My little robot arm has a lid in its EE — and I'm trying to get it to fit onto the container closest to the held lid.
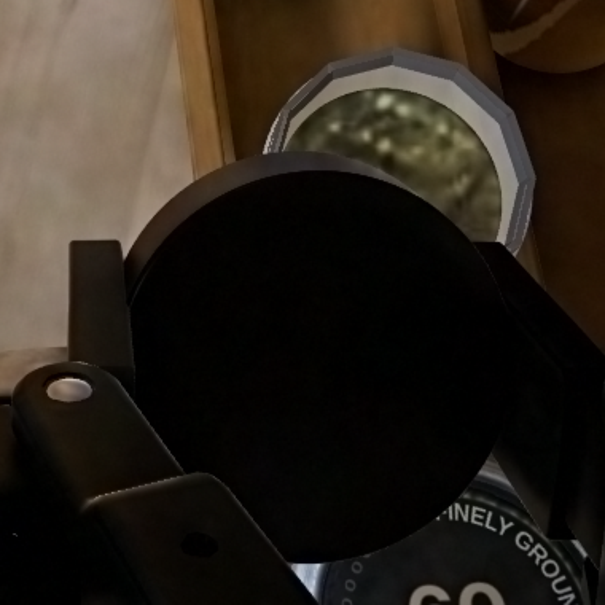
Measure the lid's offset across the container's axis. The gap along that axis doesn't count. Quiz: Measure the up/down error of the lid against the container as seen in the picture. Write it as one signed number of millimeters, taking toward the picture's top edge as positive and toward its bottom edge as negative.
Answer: -26 mm
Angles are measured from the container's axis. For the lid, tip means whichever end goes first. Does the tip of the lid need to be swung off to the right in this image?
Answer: Yes.
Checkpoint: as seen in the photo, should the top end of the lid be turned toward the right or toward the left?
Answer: left
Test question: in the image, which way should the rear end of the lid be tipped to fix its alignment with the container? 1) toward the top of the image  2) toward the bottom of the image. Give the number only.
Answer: 1
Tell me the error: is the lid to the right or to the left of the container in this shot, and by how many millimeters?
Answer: To the left, 18 millimeters
